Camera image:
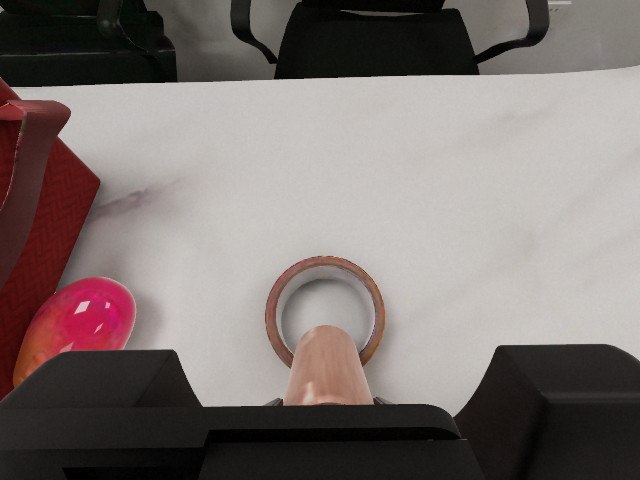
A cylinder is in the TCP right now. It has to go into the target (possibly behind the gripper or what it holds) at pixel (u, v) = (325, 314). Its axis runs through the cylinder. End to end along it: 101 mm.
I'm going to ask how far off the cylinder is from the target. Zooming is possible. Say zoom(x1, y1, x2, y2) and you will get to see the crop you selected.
zoom(170, 170, 480, 480)
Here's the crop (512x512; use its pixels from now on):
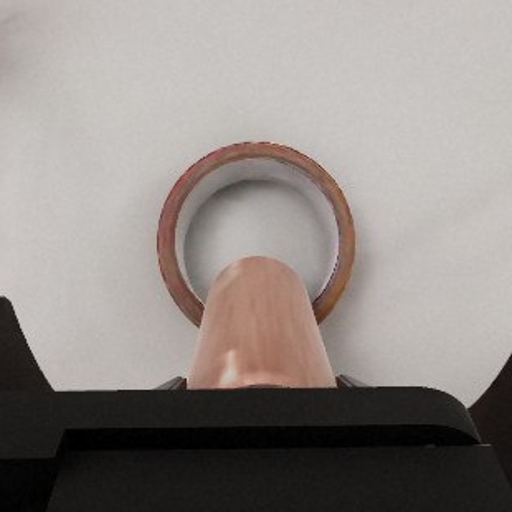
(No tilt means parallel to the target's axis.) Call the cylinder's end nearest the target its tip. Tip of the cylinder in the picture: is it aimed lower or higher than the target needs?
higher
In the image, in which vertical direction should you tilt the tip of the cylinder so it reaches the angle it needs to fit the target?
Down
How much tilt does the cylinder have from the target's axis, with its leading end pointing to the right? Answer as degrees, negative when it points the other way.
+1
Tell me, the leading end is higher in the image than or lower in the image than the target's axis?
lower
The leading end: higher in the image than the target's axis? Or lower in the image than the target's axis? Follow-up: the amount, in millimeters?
lower, 30.7 mm
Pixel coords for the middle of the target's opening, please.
[256, 238]
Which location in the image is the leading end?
[257, 306]
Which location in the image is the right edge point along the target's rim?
[339, 238]
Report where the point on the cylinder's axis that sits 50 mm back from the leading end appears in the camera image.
[258, 364]
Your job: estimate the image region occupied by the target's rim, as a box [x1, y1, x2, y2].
[175, 159, 339, 326]
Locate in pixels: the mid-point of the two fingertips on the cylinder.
[257, 389]
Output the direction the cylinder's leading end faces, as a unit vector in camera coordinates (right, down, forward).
[0.01, 0.00, 1.00]
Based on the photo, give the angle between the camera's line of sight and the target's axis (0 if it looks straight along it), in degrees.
9°
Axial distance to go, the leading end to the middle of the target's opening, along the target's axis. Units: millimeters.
Unclear from nearly end-on: roughly 0 to 23 mm. A side view would help.
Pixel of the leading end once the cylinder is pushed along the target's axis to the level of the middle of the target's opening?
[257, 307]
